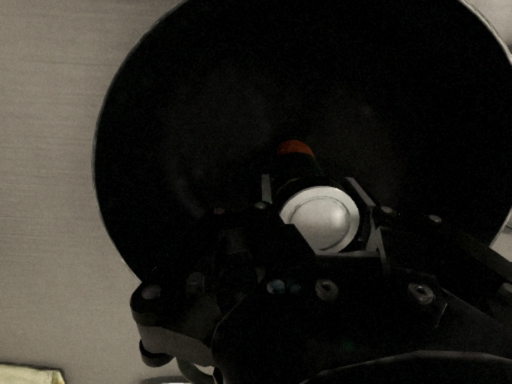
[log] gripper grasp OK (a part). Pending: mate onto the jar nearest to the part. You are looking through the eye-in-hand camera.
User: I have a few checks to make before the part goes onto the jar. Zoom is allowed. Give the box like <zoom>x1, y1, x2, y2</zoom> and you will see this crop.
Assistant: <zoom>230, 90, 410, 270</zoom>
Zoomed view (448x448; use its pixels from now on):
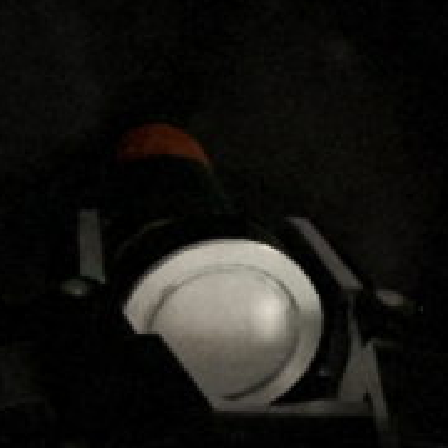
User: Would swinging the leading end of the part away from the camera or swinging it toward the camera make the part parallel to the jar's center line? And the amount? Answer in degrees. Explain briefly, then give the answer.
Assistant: Leading end at (203, 301)
10 mm back along its center line: (214, 324)
If it were straight, that would be at (211, 327)
The difference has a component of 2.2 px toward the camera
At about 4.13 px/mm, that's 2.2 / 4.13 = 0.5 mm
Its back end leans asin(0.5 / 10) = 3° that way, so its leading end points away from the camera
So: toward, 3°
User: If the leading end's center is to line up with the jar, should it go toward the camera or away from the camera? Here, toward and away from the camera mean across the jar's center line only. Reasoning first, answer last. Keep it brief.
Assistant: Leading end at (203, 301), jar at (178, 280)
Gap along the axis ≈ 26.1 mm
Pushed straight on, it lands at (186, 245)
Its miss has a component of 31.9 px toward the camera
Scale that way ≈ 3.47 px/mm
Offset = 31.9 / 3.47 = 9.2 mm
So: away
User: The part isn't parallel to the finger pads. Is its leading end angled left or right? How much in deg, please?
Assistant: left, 1°
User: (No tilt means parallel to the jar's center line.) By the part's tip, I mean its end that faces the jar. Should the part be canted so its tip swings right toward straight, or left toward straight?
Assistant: Right
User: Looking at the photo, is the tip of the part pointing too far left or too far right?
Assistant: It's pointing too far left.
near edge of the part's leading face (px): (180, 218)
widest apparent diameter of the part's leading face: 188 px
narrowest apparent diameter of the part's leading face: 162 px
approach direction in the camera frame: [0.02, -0.47, 0.88]
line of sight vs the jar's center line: 31°
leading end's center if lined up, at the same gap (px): (194, 339)
